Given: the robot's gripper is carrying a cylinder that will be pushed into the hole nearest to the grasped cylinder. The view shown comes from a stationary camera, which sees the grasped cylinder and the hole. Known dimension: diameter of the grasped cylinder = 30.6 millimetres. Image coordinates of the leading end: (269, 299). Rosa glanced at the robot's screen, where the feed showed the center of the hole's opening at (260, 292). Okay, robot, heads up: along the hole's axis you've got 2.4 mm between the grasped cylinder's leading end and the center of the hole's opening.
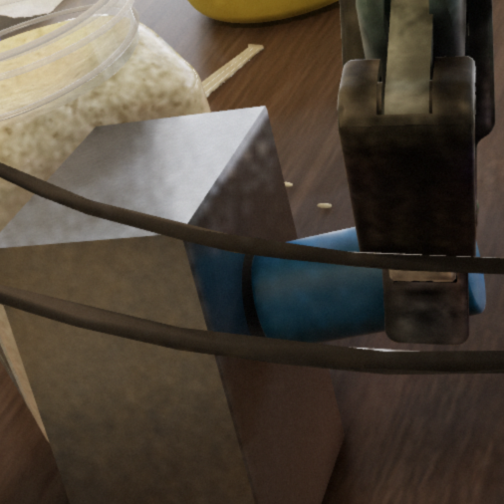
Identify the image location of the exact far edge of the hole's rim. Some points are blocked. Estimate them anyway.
(278, 291)

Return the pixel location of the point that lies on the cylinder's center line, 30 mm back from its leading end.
(368, 279)

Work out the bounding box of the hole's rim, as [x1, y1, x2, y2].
[241, 237, 278, 347]

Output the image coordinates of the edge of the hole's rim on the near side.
(242, 293)

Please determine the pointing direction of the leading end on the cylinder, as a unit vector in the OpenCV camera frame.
[-0.89, 0.22, 0.39]

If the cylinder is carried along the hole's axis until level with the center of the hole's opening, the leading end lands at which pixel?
(261, 299)

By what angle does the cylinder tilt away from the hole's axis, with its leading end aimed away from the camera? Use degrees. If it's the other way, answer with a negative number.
-1

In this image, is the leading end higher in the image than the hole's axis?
No

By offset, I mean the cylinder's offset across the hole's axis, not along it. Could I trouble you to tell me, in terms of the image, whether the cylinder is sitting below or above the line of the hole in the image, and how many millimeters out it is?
Below, 2.1 mm

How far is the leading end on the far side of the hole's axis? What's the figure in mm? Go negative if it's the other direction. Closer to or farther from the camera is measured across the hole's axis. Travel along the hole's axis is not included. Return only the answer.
+0.3

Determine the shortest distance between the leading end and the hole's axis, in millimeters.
2.2 mm

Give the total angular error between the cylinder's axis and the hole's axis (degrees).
7 deg
